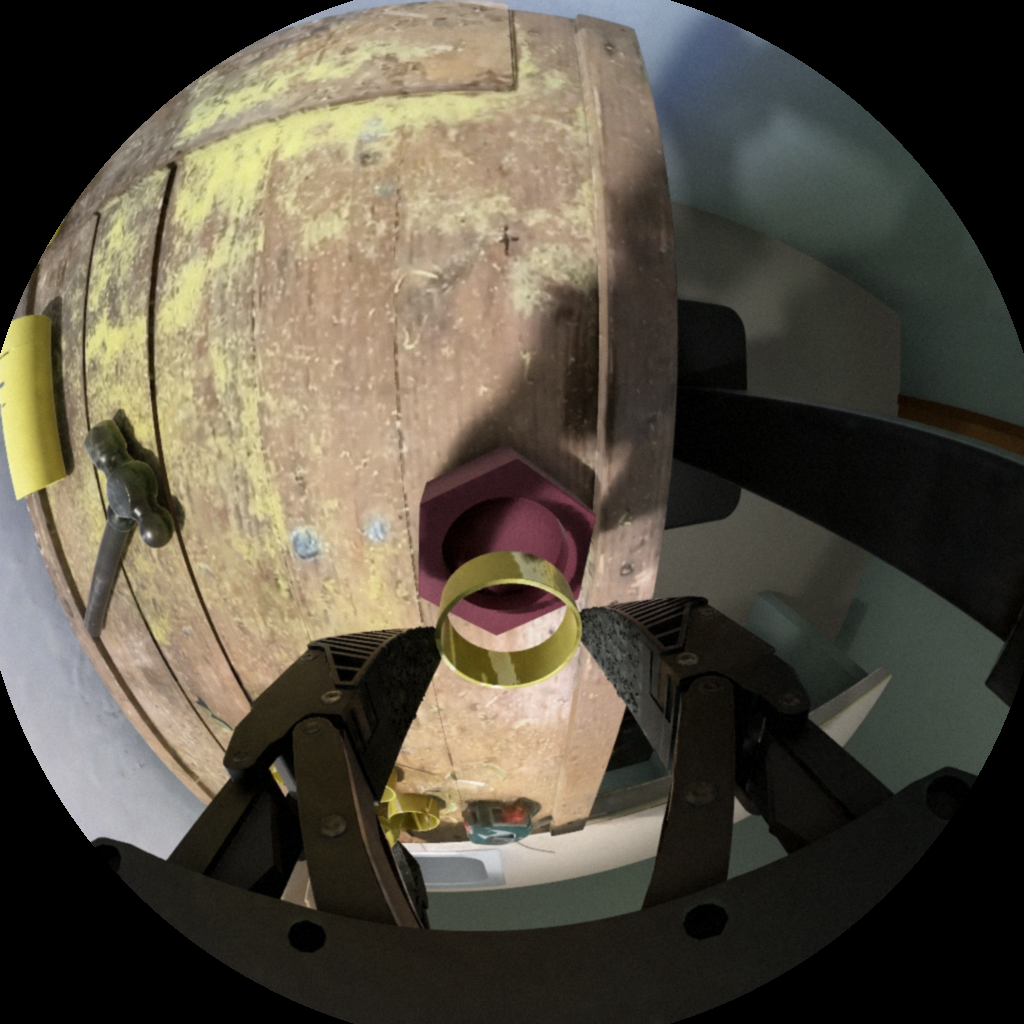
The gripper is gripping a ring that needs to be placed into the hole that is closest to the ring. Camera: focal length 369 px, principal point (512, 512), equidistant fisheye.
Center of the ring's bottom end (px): (507, 607)
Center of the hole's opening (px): (505, 557)
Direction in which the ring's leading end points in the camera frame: [-0.06, -0.37, 0.93]
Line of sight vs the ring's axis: 36.3 deg
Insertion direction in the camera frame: [-0.14, -0.34, 0.93]
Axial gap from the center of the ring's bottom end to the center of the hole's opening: 24 mm
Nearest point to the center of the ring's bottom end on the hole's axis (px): (513, 585)
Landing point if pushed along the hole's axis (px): (500, 577)
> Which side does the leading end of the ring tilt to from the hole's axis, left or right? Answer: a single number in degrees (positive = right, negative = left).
4.9
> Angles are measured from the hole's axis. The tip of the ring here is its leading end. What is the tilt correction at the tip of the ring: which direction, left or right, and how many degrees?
Left, 4.9°
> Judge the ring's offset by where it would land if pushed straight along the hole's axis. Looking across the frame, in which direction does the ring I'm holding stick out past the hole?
To the left.
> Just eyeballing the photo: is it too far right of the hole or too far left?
It's too far left.
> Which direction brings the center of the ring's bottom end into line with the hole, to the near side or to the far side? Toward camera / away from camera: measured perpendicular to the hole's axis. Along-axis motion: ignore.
Near side
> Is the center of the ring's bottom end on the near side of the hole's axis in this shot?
No
